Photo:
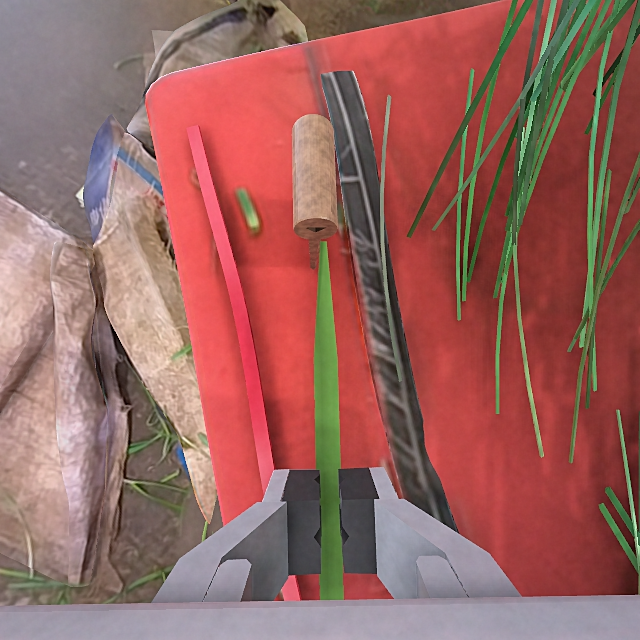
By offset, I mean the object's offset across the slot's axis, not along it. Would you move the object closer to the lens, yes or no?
No

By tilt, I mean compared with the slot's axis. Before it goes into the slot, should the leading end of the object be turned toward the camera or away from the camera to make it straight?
away

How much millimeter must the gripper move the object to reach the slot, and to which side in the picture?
2 mm to the left

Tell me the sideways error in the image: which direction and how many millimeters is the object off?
Right, 2 mm

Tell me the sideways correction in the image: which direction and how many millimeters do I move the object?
Left, 2 mm
